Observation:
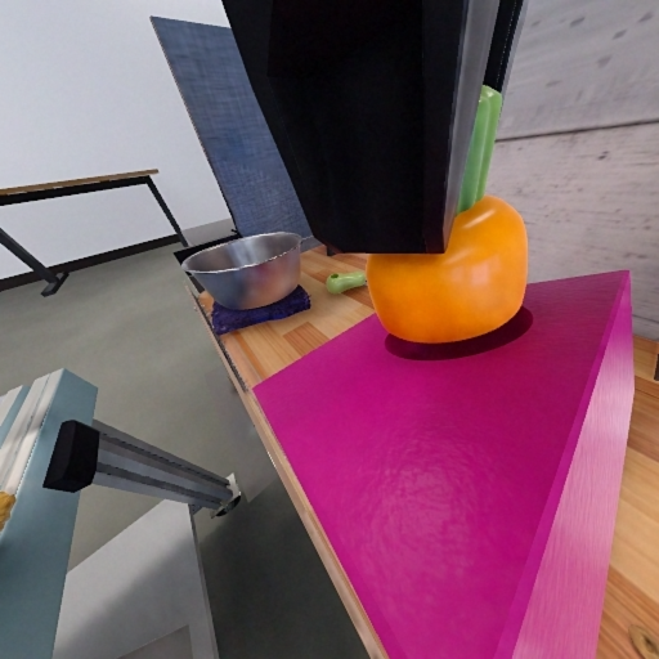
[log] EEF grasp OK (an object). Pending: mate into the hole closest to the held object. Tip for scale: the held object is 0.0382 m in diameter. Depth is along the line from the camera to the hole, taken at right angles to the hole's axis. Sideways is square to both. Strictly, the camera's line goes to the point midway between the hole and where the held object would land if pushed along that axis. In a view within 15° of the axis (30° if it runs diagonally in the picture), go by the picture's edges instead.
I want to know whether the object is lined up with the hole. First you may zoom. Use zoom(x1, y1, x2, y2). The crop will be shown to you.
zoom(300, 160, 600, 460)
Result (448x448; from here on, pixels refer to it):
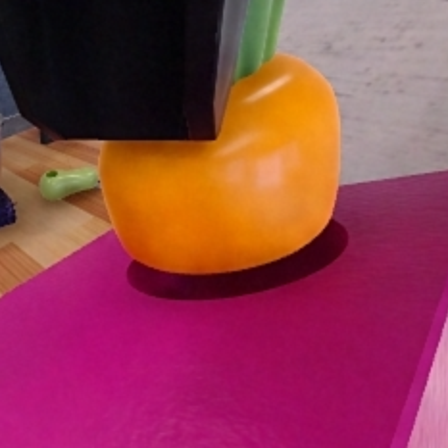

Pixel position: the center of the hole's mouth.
(217, 250)

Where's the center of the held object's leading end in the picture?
(210, 217)

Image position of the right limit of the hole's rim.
(343, 223)

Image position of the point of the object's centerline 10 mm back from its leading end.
(201, 173)

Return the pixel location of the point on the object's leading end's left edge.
(121, 236)

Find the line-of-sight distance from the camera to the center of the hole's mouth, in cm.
7.2 cm

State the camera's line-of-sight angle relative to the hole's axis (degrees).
67.3

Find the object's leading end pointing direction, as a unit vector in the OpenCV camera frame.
[0.42, 0.78, 0.46]

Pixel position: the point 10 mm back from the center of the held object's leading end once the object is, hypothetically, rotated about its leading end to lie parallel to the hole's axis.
(197, 171)

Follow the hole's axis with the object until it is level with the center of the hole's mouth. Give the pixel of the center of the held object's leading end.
(218, 248)

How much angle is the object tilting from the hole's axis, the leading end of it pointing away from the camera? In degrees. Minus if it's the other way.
+14.5

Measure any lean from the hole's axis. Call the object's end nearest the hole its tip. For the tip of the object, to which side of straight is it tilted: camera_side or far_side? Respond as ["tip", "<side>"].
["tip", "far_side"]

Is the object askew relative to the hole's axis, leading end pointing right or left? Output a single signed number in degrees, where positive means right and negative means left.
-3.5

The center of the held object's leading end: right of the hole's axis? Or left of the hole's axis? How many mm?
0 mm
